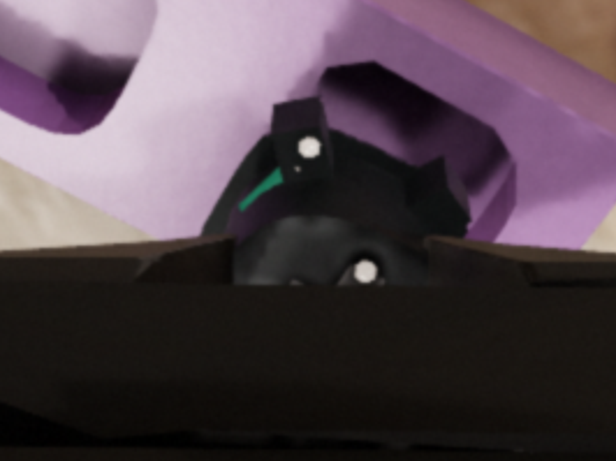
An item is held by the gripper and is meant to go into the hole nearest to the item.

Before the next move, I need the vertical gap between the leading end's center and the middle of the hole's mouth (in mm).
8.7
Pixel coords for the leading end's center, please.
[336, 225]
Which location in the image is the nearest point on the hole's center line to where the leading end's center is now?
[381, 225]
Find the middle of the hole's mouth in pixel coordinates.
[386, 195]
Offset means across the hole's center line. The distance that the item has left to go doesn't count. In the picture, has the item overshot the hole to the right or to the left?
It has overshot to the left.
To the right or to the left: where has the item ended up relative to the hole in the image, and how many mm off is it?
To the left, 6.7 mm
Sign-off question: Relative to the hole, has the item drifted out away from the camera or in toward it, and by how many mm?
Out away from the camera, 1.5 mm
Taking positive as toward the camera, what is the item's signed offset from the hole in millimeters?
-1.5 mm
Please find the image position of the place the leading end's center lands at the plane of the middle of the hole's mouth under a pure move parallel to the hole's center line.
[343, 194]
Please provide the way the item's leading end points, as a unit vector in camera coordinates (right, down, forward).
[0.00, -0.48, 0.88]
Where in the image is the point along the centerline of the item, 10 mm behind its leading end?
[336, 266]
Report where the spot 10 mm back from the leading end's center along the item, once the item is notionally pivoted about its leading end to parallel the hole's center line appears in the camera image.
[327, 263]
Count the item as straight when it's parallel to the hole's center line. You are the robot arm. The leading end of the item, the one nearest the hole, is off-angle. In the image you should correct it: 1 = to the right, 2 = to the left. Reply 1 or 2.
1
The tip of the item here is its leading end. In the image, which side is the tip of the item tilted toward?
Left
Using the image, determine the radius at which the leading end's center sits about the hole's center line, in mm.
6.9
